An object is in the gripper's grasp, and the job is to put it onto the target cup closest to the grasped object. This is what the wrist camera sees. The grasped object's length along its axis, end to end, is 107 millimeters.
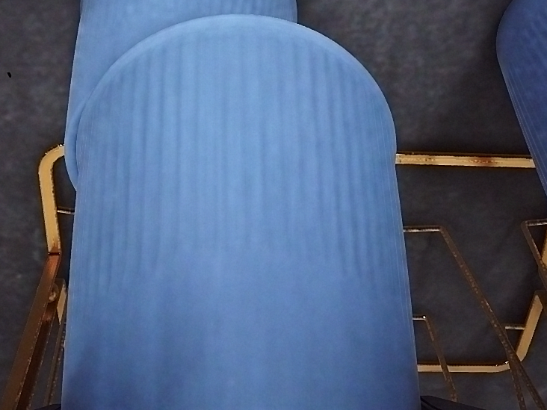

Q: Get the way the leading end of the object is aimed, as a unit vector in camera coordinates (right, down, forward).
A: [-0.04, -0.50, 0.86]

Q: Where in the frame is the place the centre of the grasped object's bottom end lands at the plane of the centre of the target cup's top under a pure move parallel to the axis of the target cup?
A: [237, 150]

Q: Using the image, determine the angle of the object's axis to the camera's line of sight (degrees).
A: 33 deg

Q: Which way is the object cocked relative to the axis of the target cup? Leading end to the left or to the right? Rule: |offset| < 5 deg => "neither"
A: neither

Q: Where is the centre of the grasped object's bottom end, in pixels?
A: [237, 159]

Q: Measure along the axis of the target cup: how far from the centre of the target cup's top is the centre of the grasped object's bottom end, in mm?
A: 4.8 mm

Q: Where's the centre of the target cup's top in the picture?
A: [167, 160]

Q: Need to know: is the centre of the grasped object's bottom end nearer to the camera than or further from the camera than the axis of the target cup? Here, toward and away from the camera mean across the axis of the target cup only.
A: Nearer

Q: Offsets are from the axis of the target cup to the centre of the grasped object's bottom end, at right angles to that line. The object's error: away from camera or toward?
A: Toward the camera.

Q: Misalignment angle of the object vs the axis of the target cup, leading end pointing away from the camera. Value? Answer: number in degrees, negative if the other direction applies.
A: -1

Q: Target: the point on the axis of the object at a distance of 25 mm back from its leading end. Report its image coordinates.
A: [238, 216]
